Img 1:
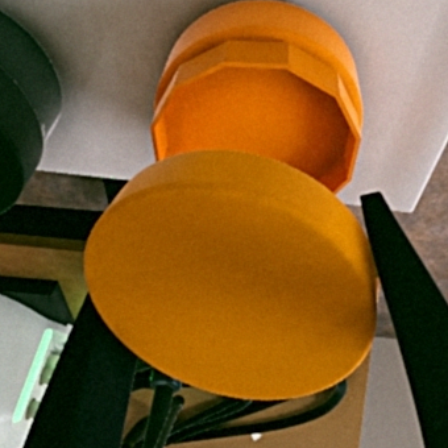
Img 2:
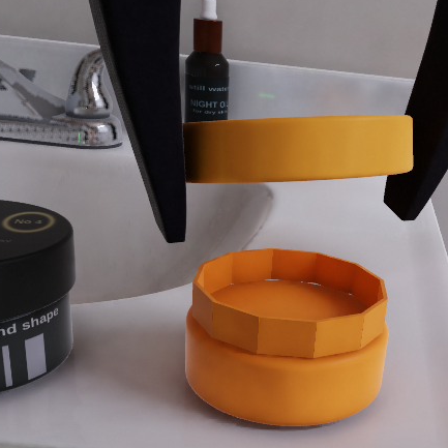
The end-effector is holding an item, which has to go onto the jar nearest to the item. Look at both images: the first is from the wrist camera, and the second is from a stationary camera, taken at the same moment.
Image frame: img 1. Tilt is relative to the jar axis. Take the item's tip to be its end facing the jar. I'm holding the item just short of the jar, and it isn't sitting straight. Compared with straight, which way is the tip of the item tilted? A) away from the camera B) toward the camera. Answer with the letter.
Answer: A
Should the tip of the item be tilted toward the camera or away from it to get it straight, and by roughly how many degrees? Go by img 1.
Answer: Toward the camera, 10°
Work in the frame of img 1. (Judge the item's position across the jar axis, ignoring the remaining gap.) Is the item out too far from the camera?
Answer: Yes
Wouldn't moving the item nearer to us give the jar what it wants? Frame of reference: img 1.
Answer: Yes
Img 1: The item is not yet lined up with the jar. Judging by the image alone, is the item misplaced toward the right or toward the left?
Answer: Toward the left
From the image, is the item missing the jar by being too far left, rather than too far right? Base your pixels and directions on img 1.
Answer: Yes
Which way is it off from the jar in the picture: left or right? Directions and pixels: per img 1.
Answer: Left
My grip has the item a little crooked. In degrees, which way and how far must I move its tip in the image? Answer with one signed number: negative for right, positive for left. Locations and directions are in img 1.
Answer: 8°
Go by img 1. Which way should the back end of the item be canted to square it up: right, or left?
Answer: It should be canted right.
